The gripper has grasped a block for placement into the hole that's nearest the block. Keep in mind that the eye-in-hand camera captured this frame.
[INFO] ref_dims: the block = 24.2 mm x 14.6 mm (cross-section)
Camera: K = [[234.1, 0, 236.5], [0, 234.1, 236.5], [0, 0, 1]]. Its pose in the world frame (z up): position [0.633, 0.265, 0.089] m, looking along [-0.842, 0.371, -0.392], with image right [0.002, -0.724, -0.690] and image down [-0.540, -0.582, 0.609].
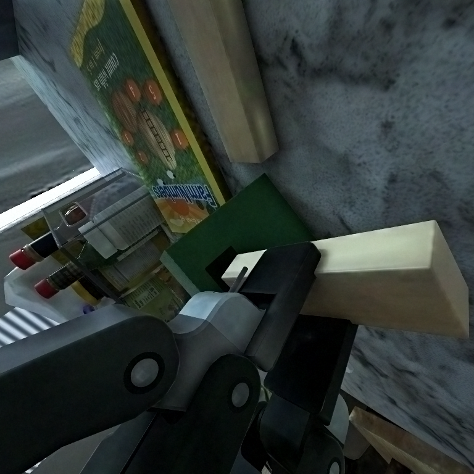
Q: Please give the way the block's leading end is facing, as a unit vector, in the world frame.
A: [-0.75, 0.63, 0.20]

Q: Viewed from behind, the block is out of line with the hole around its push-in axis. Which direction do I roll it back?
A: Clockwise

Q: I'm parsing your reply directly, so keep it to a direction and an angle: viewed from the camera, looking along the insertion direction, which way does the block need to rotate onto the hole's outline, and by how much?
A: clockwise 8°

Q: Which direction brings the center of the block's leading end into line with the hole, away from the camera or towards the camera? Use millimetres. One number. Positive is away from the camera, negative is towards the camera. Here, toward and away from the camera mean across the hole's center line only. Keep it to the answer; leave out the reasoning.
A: -1.4

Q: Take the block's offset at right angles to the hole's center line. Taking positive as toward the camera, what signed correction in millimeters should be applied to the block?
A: +1.4 mm

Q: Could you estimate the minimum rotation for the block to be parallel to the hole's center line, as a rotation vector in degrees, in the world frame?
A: [-6, -10, 10]

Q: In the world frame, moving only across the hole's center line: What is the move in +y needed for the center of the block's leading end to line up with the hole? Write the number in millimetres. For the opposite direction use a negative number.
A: +2.6

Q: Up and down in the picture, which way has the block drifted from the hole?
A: Down

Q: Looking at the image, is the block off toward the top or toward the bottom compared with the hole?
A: It's off toward the bottom of the image.

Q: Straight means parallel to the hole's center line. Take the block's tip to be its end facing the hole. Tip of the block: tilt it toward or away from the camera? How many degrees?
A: Away, 15°

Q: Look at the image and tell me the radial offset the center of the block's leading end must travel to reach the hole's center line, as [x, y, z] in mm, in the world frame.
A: [1.4, 2.6, -0.6]
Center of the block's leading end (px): (245, 282)
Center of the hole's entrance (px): (235, 277)
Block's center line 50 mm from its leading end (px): (345, 281)
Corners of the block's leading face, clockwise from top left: (237, 254), (266, 287), (253, 311), (220, 277)
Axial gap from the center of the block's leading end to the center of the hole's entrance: 8.8 mm
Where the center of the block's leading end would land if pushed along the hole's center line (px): (238, 282)
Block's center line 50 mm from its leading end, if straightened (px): (314, 281)
